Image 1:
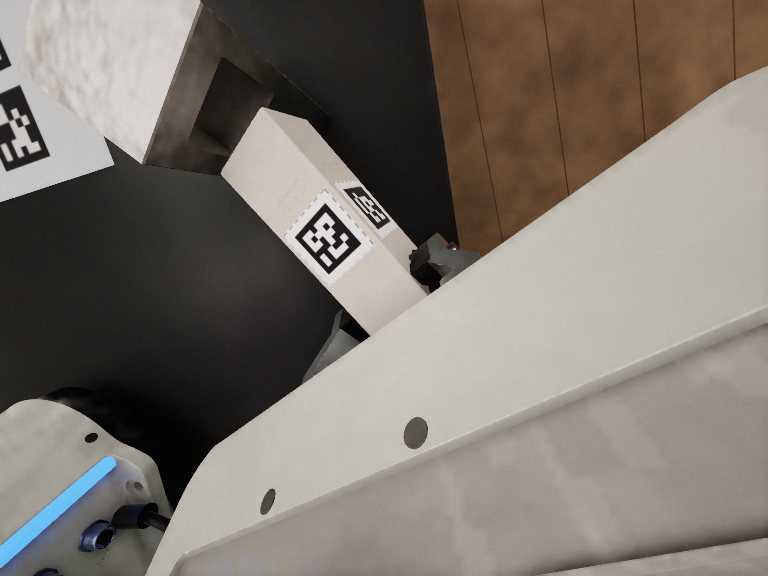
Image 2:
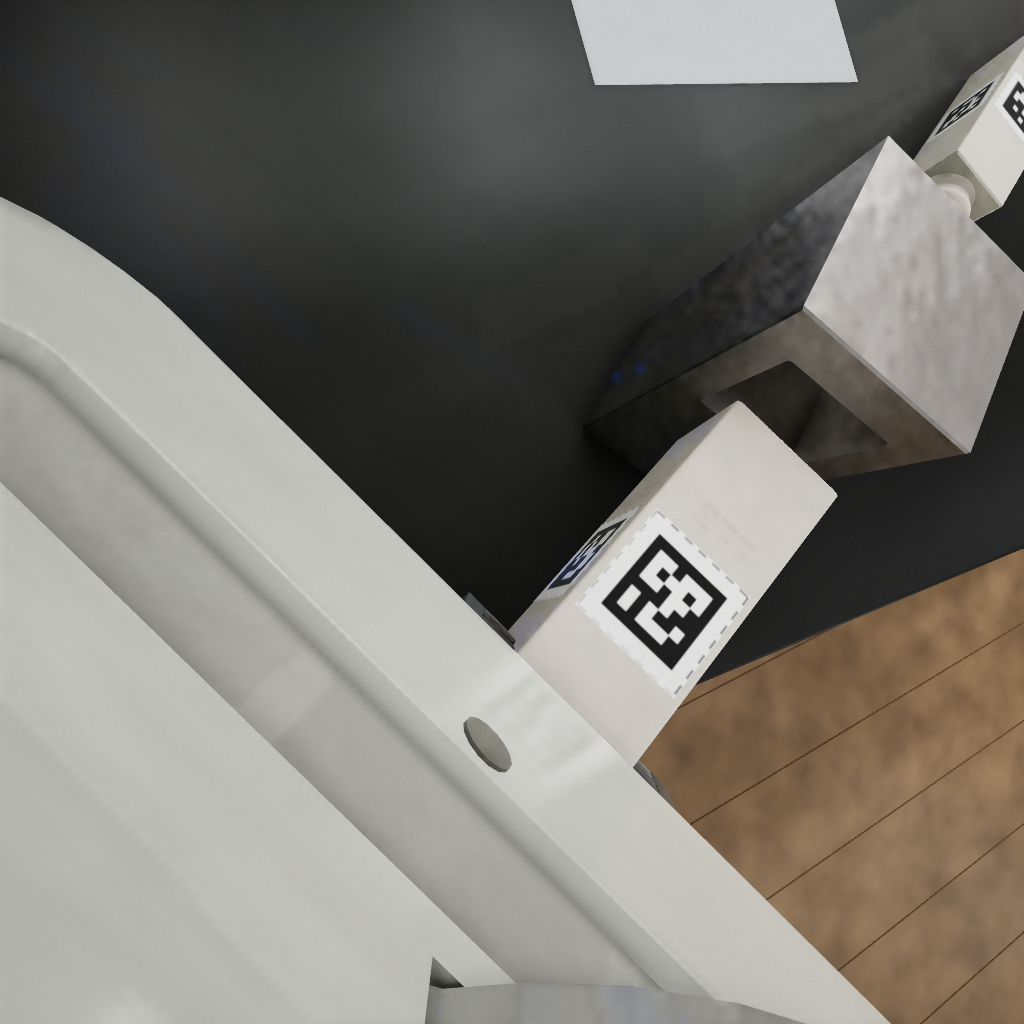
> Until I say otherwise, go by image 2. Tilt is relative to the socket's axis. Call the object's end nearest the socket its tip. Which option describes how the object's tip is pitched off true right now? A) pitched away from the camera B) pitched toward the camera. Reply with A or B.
A
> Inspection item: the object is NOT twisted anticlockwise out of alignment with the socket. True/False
False
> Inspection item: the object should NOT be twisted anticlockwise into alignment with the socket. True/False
True
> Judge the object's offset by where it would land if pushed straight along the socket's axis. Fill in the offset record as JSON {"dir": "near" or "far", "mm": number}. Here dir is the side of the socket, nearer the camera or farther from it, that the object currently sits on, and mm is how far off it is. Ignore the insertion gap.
{"dir": "far", "mm": 2}
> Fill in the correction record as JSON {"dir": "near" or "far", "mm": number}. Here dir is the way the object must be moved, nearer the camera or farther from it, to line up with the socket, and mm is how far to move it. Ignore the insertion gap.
{"dir": "near", "mm": 2}
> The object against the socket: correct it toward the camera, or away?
toward the camera
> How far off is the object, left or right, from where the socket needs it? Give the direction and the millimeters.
3 mm left
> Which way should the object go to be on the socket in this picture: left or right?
right
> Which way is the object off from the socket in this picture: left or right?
left
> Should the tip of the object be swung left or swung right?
It should be swung left.
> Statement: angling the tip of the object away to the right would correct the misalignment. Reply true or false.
false
